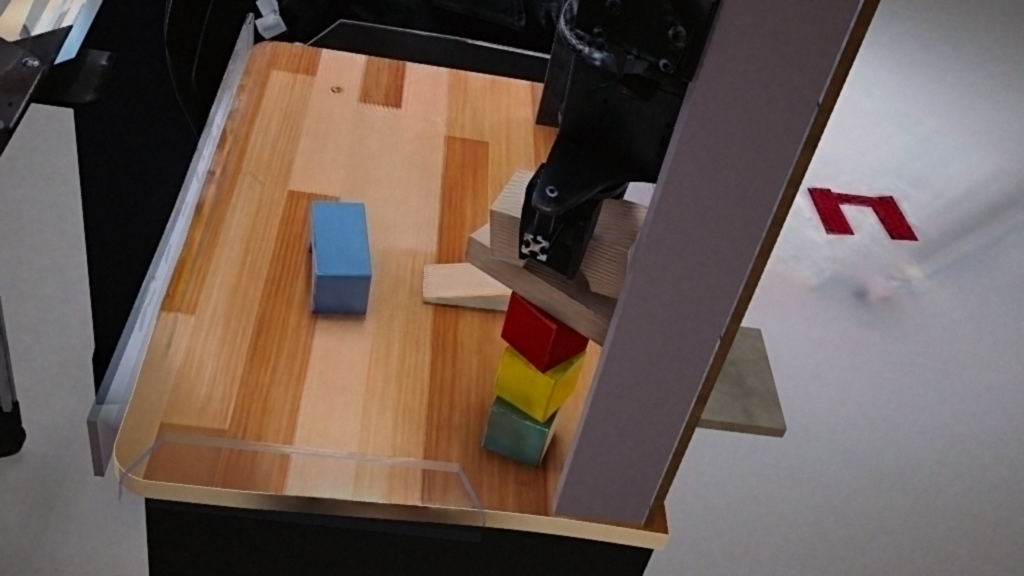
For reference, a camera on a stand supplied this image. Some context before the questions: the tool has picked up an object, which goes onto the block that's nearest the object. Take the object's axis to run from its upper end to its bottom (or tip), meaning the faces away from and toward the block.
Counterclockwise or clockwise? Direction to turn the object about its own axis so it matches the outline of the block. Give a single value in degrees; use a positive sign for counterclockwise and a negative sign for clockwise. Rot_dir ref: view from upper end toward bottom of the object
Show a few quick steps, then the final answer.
Across its bottom, its midline runs from [503, 237] to [635, 279]
Matched to the block, that would run from [511, 228] to [628, 289]
So it's rolled about 13° counterclockwise
Answer: -13
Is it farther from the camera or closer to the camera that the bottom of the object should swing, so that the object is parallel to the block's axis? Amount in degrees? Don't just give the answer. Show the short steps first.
Bottom at [568, 258]
10 mm back along its center line: [569, 241]
If it were straight, that would be at [573, 240]
The difference has a component of 1.9 px closer to the camera
At about 1.41 px/mm, that's 1.9 / 1.41 = 1.3 mm
Its upper end leans asin(1.3 / 10) = 7° that way, so its bottom points farther from the camera
Answer: closer, 7 degrees
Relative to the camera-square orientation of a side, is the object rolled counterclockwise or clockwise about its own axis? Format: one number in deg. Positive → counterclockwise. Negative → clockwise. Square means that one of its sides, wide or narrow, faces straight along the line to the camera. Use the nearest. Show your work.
Across its bottom, its midline runs from [503, 237] to [635, 279]
Square to the camera, that would run from [497, 254] to [639, 261]
So it's rolled about 20° clockwise
Answer: -20
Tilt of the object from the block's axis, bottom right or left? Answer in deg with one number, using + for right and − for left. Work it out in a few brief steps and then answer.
Bottom at [568, 258]
10 mm back along its center line: [569, 241]
If it were straight, that would be at [573, 240]
The difference has a component of 3.6 px left
At about 2.36 px/mm, that's 3.6 / 2.36 = 1.5 mm
Its upper end leans asin(1.5 / 10) = 9° that way, so its bottom points right
Answer: +9
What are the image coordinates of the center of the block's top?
[568, 271]
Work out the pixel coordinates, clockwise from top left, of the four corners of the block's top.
[467, 234], [506, 208], [673, 308], [638, 340]
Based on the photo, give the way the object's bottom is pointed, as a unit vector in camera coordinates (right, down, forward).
[0.00, 0.69, 0.72]
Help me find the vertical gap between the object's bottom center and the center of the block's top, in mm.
7.1 mm
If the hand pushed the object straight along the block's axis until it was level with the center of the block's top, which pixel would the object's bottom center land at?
[564, 270]
